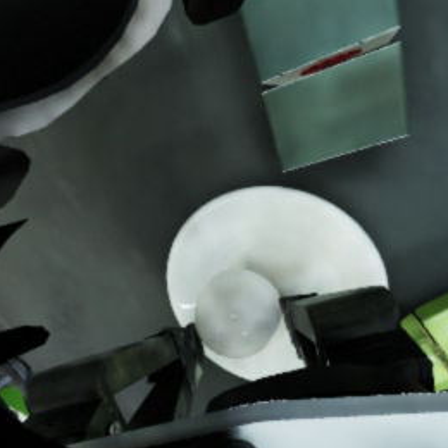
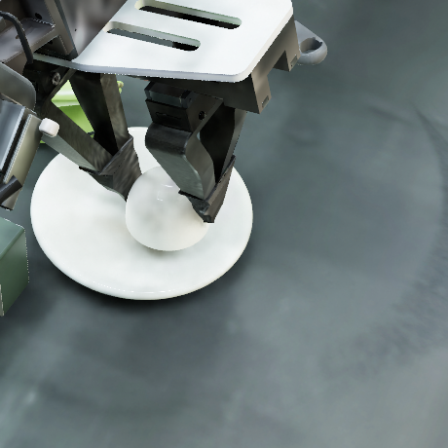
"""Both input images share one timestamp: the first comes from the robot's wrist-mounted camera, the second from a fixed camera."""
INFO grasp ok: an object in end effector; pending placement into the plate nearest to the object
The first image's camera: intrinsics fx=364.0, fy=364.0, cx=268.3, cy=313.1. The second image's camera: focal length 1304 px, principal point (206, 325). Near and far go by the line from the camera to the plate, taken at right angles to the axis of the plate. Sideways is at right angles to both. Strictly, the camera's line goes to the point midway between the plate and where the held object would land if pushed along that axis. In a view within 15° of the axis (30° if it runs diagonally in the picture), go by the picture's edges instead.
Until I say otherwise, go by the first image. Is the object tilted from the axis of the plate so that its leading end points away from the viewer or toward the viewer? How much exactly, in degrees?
Away, 1 deg
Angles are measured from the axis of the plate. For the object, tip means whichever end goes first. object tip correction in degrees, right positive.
2
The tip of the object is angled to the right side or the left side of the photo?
It is angled to the left side.
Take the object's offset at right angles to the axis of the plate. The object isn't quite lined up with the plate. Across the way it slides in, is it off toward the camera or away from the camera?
away
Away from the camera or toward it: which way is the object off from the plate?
away
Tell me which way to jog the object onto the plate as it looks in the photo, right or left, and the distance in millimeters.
Right, 11.1 millimeters
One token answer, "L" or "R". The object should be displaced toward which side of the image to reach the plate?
R
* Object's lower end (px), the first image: (241, 306)
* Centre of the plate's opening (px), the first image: (270, 302)
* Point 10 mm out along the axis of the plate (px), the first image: (265, 313)
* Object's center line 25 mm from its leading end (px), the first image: (227, 337)
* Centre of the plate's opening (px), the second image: (143, 207)
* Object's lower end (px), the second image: (168, 219)
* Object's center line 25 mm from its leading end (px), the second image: (168, 181)
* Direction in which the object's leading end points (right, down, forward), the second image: [-0.04, 0.60, 0.80]
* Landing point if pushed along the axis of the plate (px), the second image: (167, 221)
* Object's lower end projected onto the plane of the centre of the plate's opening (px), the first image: (242, 304)
